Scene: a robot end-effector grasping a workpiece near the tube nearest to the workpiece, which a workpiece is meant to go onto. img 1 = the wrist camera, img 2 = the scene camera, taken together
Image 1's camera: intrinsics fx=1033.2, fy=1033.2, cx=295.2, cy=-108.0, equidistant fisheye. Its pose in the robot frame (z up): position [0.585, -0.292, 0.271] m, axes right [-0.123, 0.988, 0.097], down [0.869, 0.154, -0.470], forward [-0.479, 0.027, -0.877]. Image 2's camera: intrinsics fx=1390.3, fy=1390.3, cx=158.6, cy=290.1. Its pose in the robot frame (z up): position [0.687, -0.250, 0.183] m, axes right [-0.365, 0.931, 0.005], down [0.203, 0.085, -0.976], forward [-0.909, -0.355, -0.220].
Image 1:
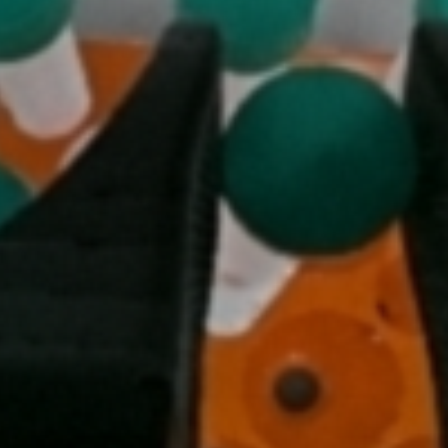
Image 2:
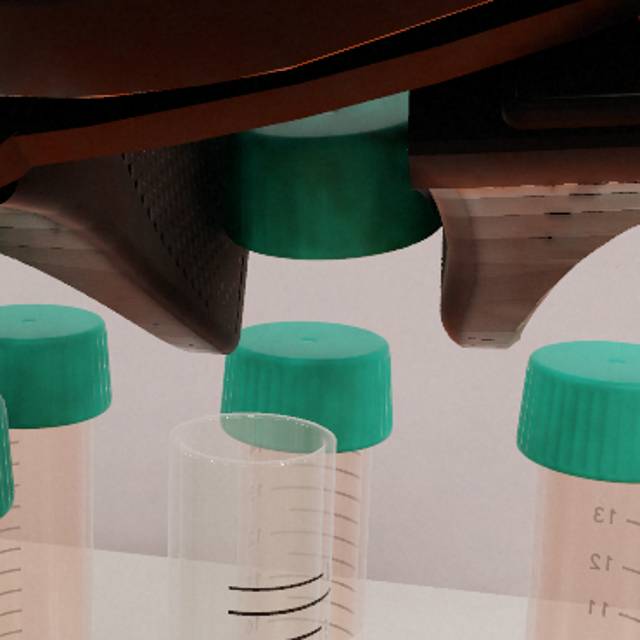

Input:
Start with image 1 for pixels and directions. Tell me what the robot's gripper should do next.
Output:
Tilt the workpiece's tail end 4 deg right and 10 deg up in the image, pivoting on its leading end. Move the workpiece 6.9 mm left and 4.0 mm down in the image. Then push it straight on.
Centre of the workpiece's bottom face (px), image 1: (314, 165)
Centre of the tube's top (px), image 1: (242, 231)
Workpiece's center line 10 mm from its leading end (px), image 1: (319, 160)
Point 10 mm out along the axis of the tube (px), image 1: (246, 217)
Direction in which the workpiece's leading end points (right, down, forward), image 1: [-0.03, 0.31, 0.95]
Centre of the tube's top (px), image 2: (252, 436)
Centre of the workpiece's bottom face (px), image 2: (334, 222)
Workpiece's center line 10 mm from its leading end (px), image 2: (328, 122)
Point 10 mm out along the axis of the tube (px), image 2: (254, 338)
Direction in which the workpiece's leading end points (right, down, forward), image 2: [0.10, 0.93, 0.36]
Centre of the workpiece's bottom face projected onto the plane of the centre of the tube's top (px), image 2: (327, 430)
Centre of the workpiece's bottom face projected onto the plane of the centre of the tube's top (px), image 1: (296, 202)
